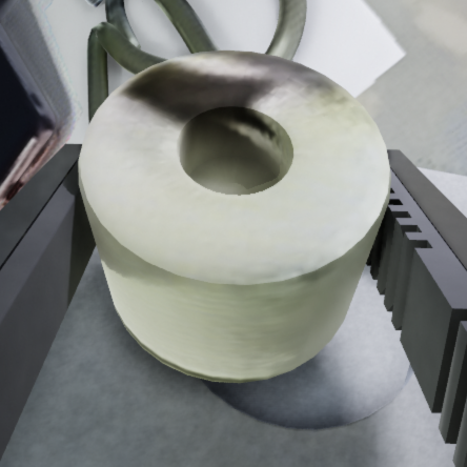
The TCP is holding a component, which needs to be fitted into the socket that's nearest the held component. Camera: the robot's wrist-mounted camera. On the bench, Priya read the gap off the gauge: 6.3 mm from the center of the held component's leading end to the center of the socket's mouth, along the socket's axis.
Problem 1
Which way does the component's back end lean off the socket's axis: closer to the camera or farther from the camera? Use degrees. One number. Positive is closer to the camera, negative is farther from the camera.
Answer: -2
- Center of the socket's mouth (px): x=297, y=297
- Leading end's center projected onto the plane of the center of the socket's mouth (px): x=231, y=284
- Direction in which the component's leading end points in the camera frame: [-0.02, 0.60, 0.80]
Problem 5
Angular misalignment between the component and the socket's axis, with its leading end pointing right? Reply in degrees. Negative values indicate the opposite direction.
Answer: 0
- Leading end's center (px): x=231, y=267
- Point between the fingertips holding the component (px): x=232, y=185
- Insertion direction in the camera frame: [-0.01, 0.57, 0.82]
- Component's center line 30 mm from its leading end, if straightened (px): x=234, y=152
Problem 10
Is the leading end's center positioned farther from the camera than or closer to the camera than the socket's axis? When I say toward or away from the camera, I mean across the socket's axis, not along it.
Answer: Farther
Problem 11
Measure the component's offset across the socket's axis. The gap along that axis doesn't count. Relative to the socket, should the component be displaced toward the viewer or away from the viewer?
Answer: Toward the viewer
